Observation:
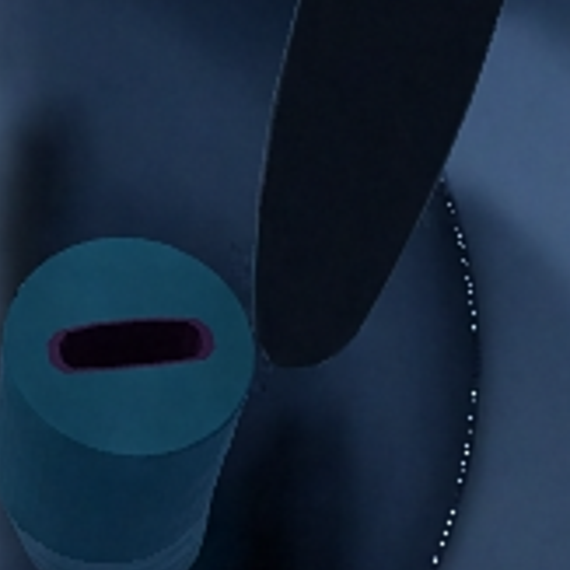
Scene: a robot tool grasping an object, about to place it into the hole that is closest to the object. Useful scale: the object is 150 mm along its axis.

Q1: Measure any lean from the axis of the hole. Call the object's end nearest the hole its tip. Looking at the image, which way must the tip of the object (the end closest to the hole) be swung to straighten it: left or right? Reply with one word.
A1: left
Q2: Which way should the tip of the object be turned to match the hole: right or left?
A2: Left
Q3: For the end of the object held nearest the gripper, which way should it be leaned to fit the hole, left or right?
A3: right
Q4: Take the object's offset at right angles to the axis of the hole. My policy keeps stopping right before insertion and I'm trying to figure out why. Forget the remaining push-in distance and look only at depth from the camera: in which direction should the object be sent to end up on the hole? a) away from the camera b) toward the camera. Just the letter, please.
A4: a
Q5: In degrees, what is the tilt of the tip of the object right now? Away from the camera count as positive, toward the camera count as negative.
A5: -3°
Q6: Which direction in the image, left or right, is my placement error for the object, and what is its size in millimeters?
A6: Right, 13.0 mm
